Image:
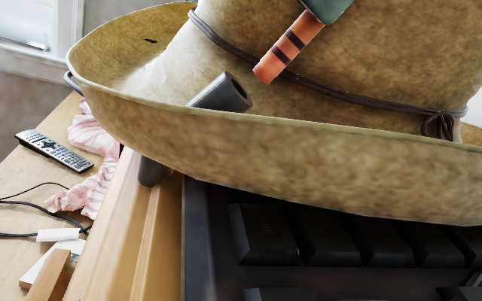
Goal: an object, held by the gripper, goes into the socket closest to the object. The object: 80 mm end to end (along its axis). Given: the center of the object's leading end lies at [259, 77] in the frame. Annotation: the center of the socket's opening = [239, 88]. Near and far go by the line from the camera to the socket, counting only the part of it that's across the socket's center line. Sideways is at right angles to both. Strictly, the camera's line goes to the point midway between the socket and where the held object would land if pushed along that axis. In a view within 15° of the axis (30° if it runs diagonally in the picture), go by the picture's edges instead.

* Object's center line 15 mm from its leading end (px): [290, 44]
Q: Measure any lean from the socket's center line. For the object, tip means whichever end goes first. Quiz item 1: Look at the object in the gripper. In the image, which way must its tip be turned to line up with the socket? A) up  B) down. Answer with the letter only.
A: A
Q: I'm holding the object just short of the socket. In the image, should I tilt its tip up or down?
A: Up
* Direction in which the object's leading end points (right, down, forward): [-0.66, 0.65, 0.38]
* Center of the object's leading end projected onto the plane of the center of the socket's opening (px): [242, 92]
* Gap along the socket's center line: 8 mm
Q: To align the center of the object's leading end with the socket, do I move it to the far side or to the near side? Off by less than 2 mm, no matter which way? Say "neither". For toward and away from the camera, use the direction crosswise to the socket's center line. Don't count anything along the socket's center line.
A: neither
